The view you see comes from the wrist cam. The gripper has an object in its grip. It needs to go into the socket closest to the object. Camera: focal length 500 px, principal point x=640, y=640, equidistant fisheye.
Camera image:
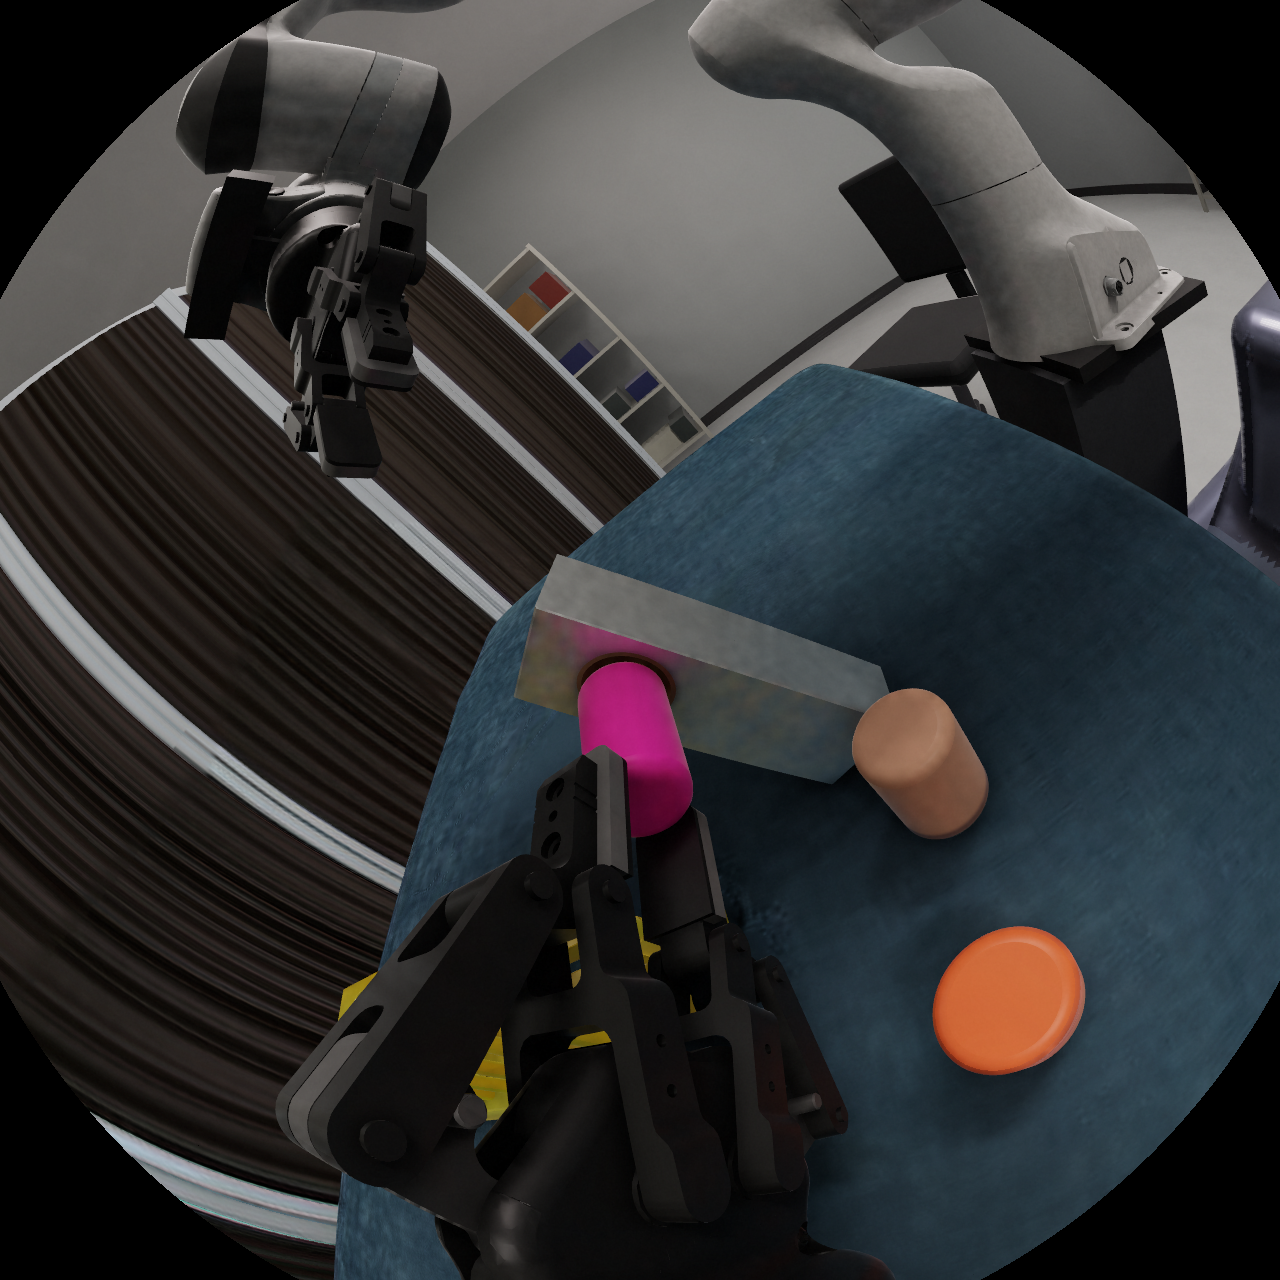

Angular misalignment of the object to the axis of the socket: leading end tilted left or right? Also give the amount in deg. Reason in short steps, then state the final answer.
Leading end at x=622, y=700
50 mm back along its center line: x=647, y=795
If it were straight, that would be at x=602, y=825
The difference has a component of 38.6 px right
At about 3.53 px/mm, that's 38.6 / 3.53 = 10.9 mm
Its rear end leans asin(10.9 / 50) = 13° that way, so its leading end points left
=> left, 13 degrees
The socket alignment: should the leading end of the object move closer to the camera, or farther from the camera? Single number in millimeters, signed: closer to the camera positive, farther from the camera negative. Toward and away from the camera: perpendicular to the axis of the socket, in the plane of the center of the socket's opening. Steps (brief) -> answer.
Leading end at x=622, y=700, socket at x=625, y=688
Gap along the axis ≈ 7.6 mm
Pushed straight in, it lands at x=624, y=685
Its miss has a component of 3.0 px closer to the camera
Scale that way ≈ 1.85 px/mm
Offset = 3.0 / 1.85 = 1.6 mm
=> -1.6
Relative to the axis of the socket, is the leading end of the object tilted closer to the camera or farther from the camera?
farther
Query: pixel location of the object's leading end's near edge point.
x=625, y=661
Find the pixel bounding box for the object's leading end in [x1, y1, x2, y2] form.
[577, 661, 665, 737]
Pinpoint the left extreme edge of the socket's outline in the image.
x=581, y=681
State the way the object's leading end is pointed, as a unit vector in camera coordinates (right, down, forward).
[-0.17, -0.42, 0.89]
